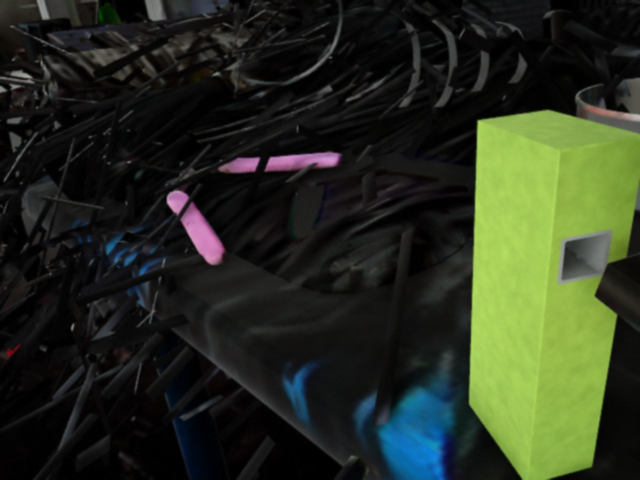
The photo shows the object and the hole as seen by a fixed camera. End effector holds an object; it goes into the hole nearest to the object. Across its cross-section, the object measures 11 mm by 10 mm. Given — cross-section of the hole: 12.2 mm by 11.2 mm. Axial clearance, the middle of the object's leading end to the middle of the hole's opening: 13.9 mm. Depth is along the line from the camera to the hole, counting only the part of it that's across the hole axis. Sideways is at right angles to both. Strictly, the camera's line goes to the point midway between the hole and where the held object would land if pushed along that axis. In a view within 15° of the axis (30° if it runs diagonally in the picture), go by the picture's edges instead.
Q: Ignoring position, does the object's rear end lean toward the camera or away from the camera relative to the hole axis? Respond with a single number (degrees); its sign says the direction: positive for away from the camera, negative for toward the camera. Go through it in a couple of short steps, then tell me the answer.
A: If it were straight, the object would be seen about 50° from end-on
It's seen about 64° from end-on
Its rear end leans 64 - 50 = 14° away from the camera, so its leading end points toward the camera
=> 14
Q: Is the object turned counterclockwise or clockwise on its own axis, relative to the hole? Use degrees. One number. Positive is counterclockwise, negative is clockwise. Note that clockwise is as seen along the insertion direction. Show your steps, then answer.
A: Across its leading end, its midline runs from (610, 290) to (624, 256)
Matched to the hole, that would run from (610, 290) to (624, 257)
So it's rolled about 2° clockwise
=> -2
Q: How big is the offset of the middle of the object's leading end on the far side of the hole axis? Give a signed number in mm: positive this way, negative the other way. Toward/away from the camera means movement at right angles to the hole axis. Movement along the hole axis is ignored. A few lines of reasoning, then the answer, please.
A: Leading end at (617, 274), hole at (584, 257)
Gap along the axis ≈ 13.9 mm
Pushed straight in, it lands at (577, 250)
Its miss has a component of 10.3 px toward the camera
Scale that way ≈ 2.97 px/mm
Offset = 10.3 / 2.97 = 3.5 mm
=> -3.5
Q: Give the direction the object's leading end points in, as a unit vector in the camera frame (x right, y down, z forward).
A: [-0.38, -0.53, 0.75]
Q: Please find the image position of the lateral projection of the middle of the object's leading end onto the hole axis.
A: (624, 282)
